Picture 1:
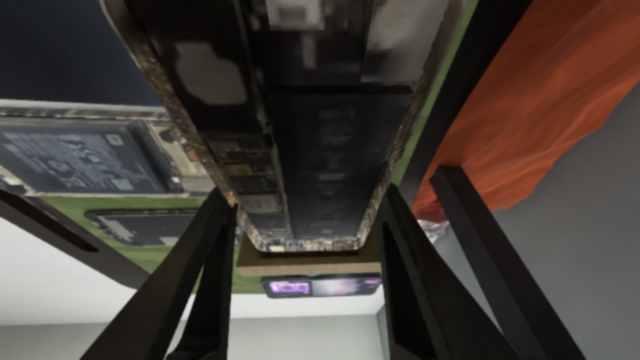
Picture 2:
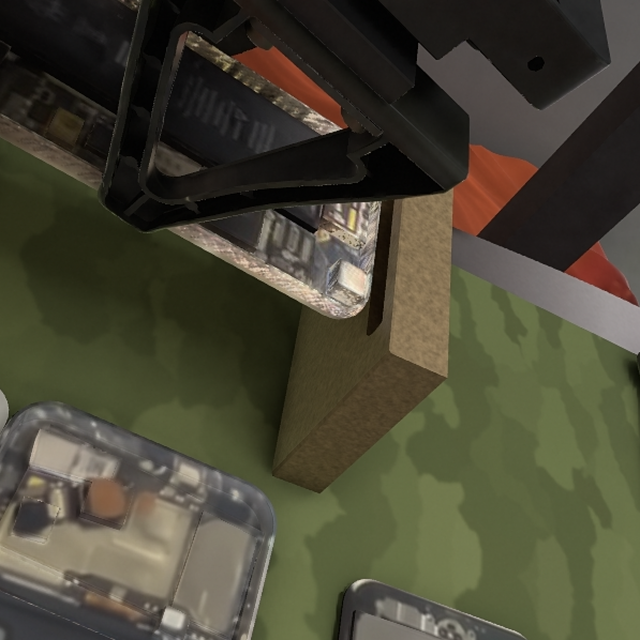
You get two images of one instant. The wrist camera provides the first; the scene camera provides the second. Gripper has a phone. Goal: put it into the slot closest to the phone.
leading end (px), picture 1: (310, 247)
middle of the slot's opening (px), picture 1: (310, 251)
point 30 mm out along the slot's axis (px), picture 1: (308, 226)
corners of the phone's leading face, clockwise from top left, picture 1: (267, 243), (352, 241), (353, 250), (266, 252)
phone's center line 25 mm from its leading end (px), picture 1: (308, 231)
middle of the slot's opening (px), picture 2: (383, 239)
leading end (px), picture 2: (373, 239)
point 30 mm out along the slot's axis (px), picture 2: (284, 191)
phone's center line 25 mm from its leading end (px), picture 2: (296, 193)
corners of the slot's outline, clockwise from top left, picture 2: (399, 152), (382, 323), (365, 341), (385, 171)
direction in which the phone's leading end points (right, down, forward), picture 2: [0.82, 0.44, 0.36]
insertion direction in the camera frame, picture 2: [0.88, 0.38, 0.28]
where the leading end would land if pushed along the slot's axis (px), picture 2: (380, 243)
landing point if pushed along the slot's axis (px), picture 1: (310, 248)
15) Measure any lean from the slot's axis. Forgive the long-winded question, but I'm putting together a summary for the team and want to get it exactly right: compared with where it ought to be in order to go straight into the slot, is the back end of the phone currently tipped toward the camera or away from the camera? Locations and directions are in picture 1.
Toward
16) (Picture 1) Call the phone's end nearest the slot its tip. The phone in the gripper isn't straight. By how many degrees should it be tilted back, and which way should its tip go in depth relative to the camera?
7°, tip toward the camera
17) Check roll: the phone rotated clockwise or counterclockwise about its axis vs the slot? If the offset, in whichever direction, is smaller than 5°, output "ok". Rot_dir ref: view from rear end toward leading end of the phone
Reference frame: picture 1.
ok
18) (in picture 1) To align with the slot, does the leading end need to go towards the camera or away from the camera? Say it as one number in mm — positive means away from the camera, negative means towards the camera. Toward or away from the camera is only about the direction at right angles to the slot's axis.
-1.6
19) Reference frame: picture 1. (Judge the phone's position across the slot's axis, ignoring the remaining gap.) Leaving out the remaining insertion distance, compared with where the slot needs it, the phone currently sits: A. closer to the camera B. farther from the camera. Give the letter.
B
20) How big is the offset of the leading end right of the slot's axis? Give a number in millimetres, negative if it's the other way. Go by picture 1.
-0.1
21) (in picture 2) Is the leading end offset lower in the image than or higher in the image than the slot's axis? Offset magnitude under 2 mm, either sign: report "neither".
neither
